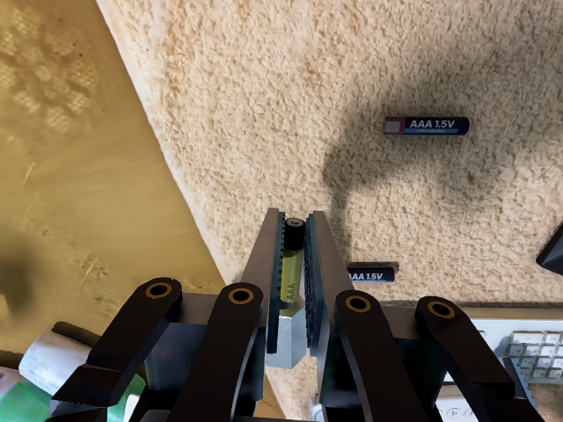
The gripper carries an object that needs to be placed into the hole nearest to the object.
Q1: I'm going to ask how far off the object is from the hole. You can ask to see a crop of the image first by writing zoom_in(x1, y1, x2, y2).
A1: zoom_in(230, 210, 350, 330)
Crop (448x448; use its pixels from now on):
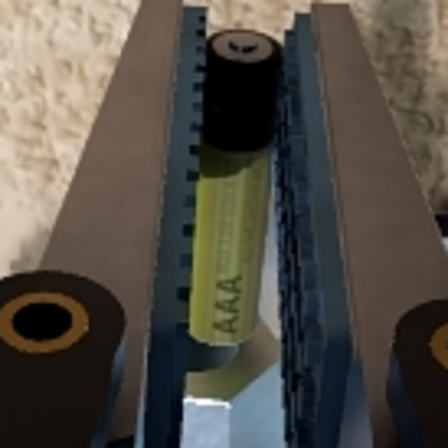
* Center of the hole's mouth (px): (195, 344)
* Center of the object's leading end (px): (219, 322)
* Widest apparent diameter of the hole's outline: 85 px
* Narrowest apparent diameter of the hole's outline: 53 px
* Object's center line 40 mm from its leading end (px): (241, 66)
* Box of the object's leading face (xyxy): [182, 296, 257, 349]
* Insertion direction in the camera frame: [0.01, 0.93, 0.36]
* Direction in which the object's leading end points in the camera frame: [-0.06, 0.89, 0.46]
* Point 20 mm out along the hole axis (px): (194, 215)
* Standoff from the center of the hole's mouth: 2.2 mm
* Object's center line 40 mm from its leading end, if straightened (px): (218, 50)
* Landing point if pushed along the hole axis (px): (219, 336)
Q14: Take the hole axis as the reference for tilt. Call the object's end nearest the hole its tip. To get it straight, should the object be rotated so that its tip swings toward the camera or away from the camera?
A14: Toward the camera
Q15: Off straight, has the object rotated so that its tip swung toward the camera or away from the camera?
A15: Away from the camera
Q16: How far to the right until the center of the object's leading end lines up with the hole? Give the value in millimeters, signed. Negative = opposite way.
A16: -3.3
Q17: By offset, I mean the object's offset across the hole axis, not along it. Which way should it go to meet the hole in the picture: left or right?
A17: Left
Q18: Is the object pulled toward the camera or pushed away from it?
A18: pushed
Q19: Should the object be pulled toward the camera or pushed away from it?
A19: pulled
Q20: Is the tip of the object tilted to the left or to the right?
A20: The tip is tilted to the left.
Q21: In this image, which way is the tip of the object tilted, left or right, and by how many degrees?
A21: Left, 3.9 degrees
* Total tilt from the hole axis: 7.0°
